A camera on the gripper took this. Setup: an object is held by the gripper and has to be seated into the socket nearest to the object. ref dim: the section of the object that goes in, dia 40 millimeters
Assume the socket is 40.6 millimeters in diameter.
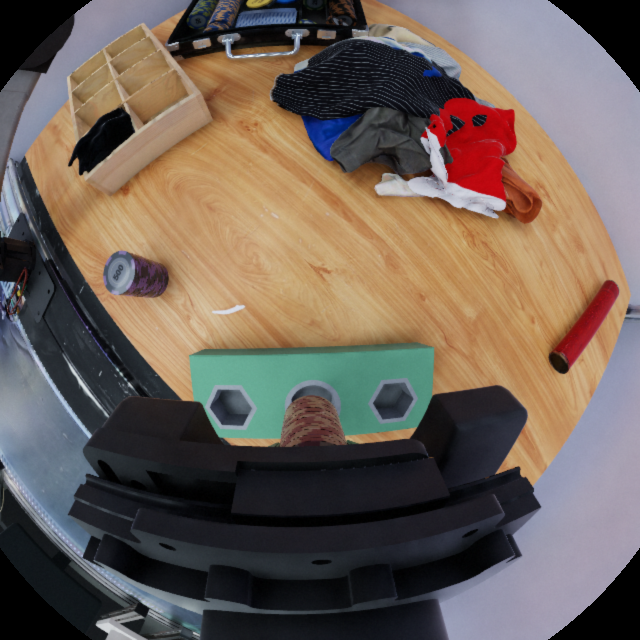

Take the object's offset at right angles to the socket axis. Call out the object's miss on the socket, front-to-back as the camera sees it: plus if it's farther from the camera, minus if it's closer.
-5.9 mm

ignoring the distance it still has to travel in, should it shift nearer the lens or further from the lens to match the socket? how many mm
further from the lens, 5.9 mm

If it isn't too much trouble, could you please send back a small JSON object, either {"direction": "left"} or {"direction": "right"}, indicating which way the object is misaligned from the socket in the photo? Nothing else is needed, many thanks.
{"direction": "left"}

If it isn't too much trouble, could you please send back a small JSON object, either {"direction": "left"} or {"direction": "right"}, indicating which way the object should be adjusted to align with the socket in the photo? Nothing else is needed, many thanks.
{"direction": "right"}

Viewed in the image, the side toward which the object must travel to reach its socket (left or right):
Right
